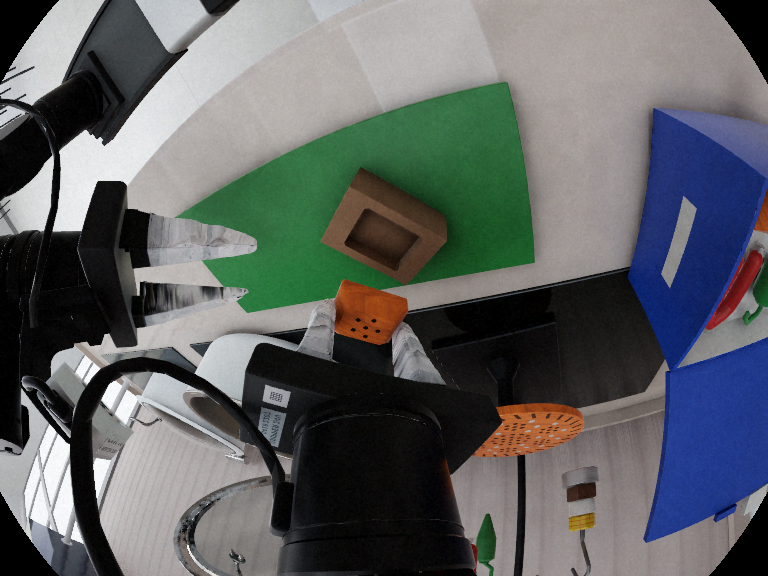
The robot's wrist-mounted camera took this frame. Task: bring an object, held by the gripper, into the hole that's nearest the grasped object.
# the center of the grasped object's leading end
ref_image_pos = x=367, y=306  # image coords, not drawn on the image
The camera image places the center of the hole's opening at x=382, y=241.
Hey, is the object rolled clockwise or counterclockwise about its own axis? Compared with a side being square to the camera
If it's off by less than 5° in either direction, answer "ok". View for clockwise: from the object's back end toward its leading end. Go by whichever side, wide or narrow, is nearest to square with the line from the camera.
clockwise
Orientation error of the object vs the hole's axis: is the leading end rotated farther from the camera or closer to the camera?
farther
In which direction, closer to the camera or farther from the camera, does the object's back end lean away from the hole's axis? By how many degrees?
closer, 7.7°
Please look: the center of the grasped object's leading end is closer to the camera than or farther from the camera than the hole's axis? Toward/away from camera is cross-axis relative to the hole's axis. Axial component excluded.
farther
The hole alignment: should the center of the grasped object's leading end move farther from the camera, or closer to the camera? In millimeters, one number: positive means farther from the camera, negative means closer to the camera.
-26
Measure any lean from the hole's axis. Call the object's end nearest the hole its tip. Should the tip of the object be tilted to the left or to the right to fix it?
The tip should be tilted to the right.
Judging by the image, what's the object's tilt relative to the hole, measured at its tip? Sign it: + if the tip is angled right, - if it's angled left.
-6.8°
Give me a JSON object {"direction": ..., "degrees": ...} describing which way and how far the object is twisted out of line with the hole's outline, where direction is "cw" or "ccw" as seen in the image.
{"direction": "ccw", "degrees": 7.3}
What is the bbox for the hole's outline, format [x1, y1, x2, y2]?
[343, 206, 424, 272]
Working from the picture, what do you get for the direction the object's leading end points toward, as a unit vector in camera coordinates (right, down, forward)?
[0.00, -0.63, 0.78]
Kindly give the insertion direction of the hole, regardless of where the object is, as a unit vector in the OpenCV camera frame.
[0.15, -0.70, 0.70]
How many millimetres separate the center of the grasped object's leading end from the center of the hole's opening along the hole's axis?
37 mm
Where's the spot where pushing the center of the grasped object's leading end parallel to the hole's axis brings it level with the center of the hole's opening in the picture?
x=376, y=269
